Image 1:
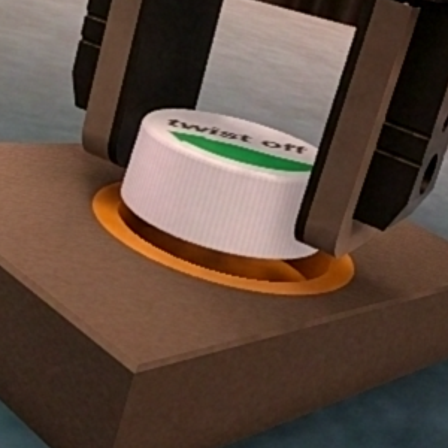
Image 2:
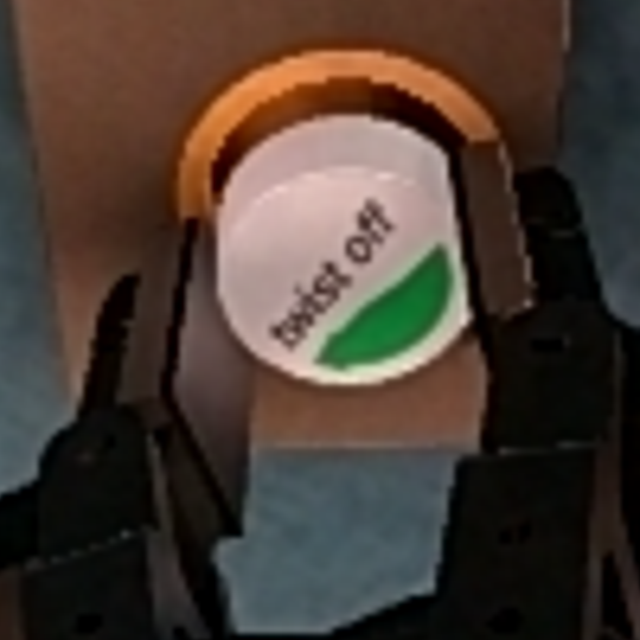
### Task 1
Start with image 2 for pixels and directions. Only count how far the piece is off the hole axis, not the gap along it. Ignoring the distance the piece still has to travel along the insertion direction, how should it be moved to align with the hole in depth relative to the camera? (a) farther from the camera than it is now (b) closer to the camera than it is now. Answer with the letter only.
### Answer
b
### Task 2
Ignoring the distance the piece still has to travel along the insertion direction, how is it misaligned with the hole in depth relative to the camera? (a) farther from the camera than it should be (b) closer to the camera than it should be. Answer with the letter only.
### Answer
a
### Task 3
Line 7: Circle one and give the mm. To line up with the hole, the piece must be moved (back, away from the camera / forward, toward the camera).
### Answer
Forward, toward the camera, 2.1 mm
